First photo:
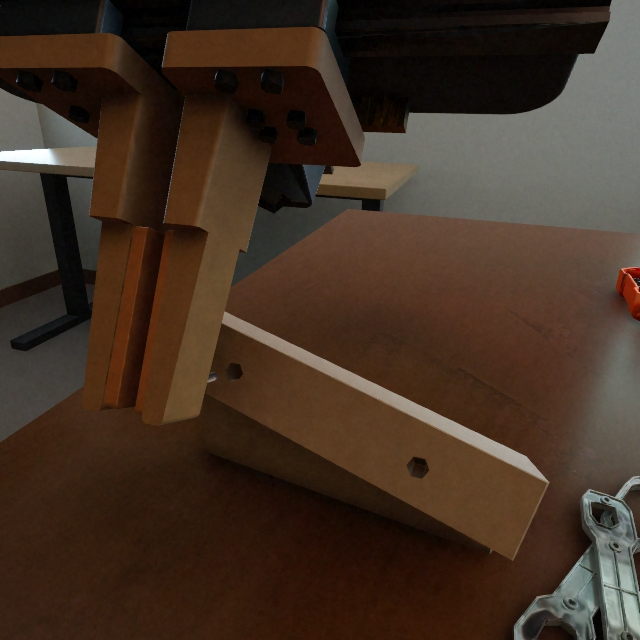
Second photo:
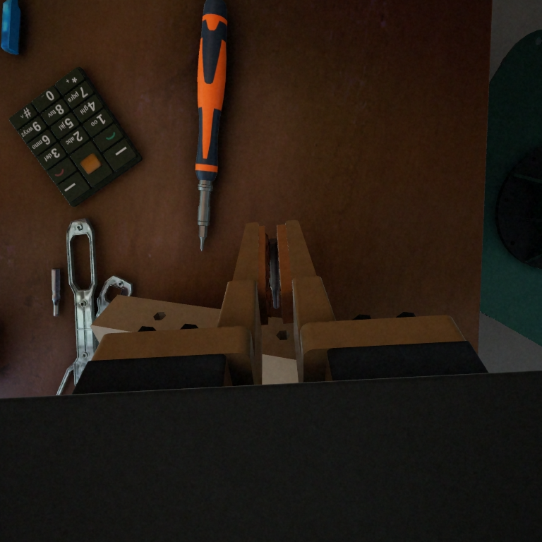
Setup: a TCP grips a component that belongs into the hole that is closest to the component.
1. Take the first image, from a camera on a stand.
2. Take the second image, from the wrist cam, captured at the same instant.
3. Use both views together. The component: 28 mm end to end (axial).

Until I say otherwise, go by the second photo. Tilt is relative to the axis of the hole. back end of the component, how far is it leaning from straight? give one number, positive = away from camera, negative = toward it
+8°
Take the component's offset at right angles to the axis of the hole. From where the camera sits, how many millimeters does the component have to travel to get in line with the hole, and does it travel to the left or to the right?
2.0 mm, to the right
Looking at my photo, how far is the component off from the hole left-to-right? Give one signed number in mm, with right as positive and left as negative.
-2.0 mm
